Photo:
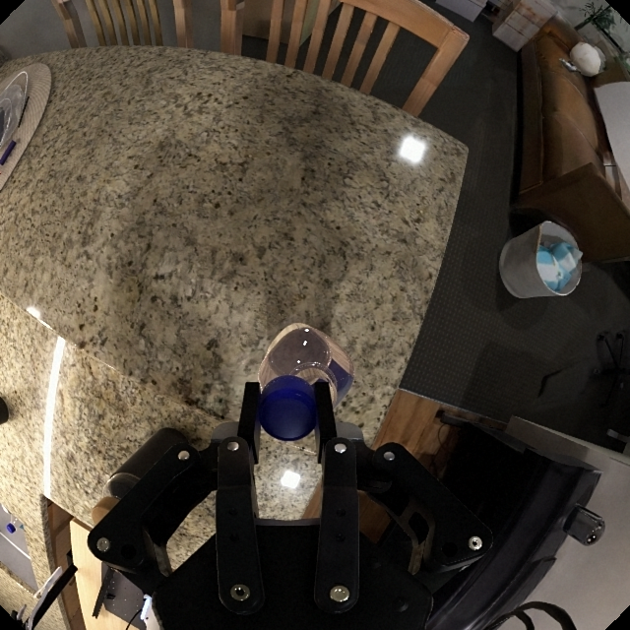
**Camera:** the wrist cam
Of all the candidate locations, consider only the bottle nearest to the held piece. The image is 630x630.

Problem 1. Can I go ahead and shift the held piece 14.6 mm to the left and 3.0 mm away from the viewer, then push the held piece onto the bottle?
Not yet. That move goes the wrong way. Swing the held piece's tail end 3° to the right and 7° toward the viewer, pivoting on its leading end. Shift the held piece 14.6 mm to the right and 3.0 mm away from the viewer. Then push it straight on.
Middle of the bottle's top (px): (314, 396)
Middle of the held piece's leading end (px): (288, 401)
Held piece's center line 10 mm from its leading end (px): (288, 409)
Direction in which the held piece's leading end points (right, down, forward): [-0.08, -0.14, 0.99]
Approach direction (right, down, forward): [-0.10, 0.00, 0.99]
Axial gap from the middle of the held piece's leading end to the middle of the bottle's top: 8.1 mm
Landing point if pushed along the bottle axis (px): (288, 397)
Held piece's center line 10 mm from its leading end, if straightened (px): (288, 407)
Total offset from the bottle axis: 14.9 mm
